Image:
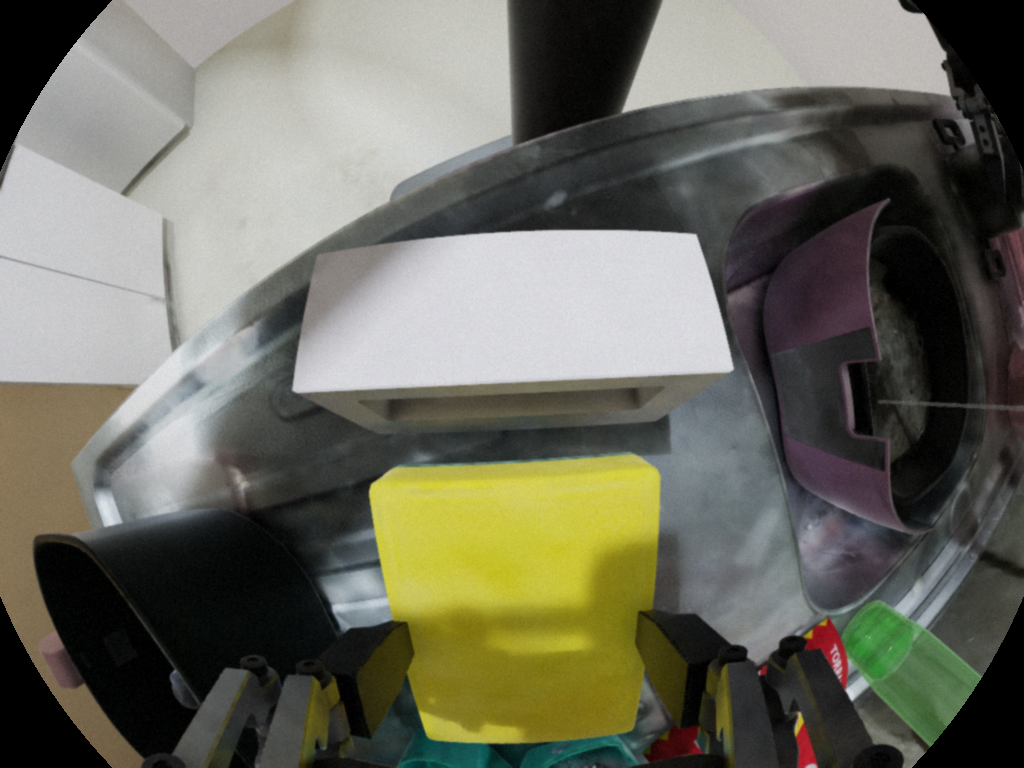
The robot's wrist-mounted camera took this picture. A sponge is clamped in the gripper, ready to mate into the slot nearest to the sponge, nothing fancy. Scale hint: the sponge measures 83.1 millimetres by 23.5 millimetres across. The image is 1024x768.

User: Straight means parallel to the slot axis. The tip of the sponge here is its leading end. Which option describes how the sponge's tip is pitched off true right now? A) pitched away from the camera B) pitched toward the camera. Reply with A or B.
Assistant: B
